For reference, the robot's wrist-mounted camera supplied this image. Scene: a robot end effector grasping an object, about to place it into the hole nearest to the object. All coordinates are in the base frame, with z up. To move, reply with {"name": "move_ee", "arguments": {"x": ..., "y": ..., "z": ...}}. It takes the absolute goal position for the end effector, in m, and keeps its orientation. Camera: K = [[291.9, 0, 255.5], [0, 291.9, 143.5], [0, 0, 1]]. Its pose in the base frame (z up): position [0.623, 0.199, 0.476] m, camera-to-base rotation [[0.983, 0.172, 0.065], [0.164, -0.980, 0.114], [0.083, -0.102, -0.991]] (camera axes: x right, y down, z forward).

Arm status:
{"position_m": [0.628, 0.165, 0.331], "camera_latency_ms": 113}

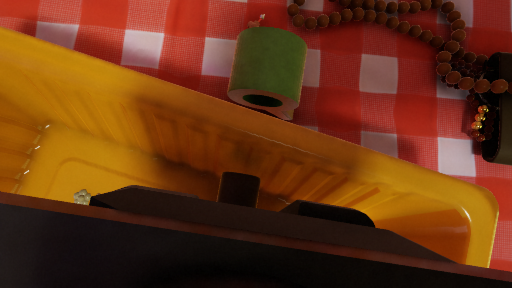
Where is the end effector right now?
[0.628, 0.165, 0.331]

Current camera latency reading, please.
113 ms
